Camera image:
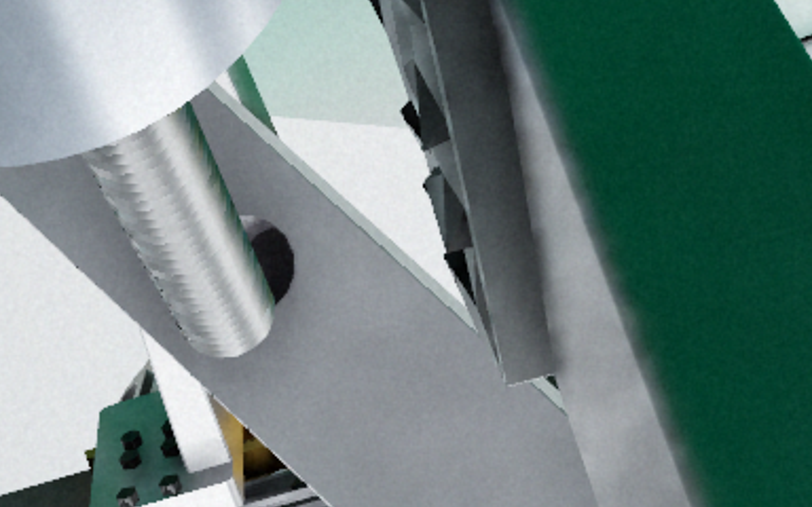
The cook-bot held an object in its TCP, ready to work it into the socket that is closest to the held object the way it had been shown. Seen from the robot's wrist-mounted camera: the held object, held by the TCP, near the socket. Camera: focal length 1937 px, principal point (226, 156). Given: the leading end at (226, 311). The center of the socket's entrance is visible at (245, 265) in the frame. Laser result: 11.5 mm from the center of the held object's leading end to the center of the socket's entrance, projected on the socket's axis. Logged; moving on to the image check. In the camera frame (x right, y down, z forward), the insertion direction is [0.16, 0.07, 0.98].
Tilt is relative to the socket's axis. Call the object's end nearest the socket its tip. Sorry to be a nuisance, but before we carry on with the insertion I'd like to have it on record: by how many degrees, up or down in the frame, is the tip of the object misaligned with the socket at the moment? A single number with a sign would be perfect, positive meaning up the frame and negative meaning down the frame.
-22°
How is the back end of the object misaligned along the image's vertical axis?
Tilted up
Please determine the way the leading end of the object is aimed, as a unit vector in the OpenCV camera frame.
[0.18, 0.44, 0.88]
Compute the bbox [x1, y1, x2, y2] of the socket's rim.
[196, 216, 294, 315]
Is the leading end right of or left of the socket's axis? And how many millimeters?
0.2 mm right
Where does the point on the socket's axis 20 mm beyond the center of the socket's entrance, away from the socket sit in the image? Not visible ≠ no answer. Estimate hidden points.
(205, 261)
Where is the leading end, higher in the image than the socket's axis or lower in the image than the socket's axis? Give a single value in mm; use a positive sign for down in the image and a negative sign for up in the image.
+3.9
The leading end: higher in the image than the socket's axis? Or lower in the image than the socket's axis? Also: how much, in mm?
3.9 mm lower
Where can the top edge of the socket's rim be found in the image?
(245, 215)
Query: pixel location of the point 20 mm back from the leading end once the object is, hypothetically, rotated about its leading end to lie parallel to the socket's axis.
(179, 312)
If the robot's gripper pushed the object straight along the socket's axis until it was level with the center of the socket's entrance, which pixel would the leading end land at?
(247, 310)
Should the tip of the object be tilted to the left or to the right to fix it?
The tip should be tilted to the left.
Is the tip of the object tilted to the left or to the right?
The tip is tilted to the right.
